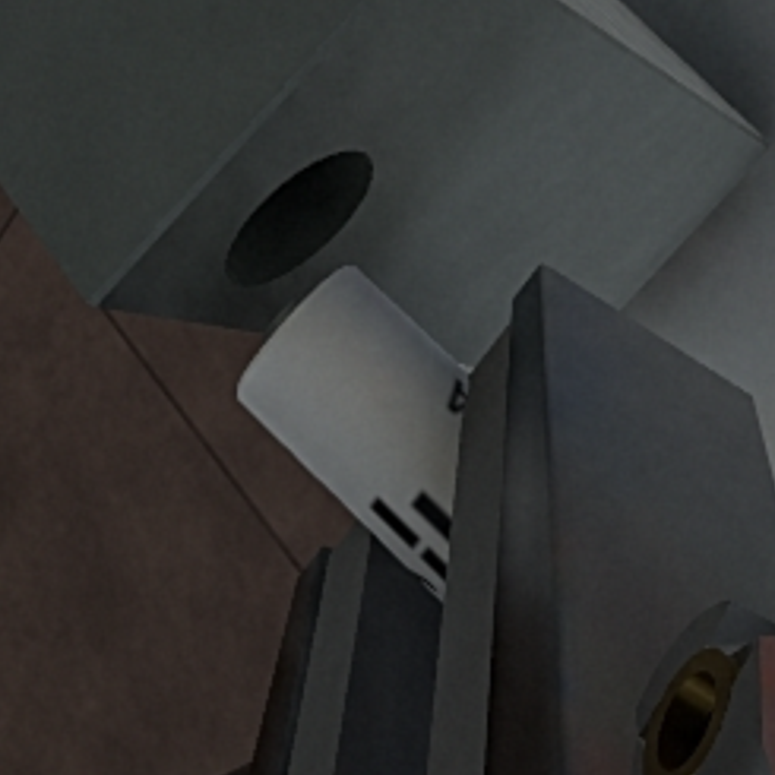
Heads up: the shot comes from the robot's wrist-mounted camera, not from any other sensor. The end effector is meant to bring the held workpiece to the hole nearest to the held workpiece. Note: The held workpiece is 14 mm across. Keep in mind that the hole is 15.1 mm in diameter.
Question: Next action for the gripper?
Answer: Tilt the held workpiece's back end 7° left and 14° towards the camera, pivoting on its leading end. Move the held workpiece 6.1 mm right and 4.3 mm towards the camera. Then guide it straight in.

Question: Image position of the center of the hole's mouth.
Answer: [300, 219]

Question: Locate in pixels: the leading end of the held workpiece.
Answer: [282, 317]

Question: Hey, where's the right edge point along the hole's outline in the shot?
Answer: [370, 158]

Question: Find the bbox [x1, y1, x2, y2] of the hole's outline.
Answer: [225, 150, 372, 287]

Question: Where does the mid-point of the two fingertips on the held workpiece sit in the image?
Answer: [519, 511]

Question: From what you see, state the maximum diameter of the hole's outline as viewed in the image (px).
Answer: 186 px

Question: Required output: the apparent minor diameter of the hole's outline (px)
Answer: 74 px

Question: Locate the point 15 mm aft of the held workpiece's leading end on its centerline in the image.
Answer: [417, 447]

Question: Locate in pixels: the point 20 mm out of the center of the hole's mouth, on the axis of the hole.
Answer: [455, 405]

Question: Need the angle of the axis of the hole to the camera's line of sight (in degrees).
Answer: 66°

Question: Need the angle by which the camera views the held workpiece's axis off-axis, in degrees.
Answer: 82°

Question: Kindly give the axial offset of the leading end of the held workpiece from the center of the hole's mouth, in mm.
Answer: 3.6 mm

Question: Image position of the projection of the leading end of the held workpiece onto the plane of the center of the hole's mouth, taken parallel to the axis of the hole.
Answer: [256, 285]
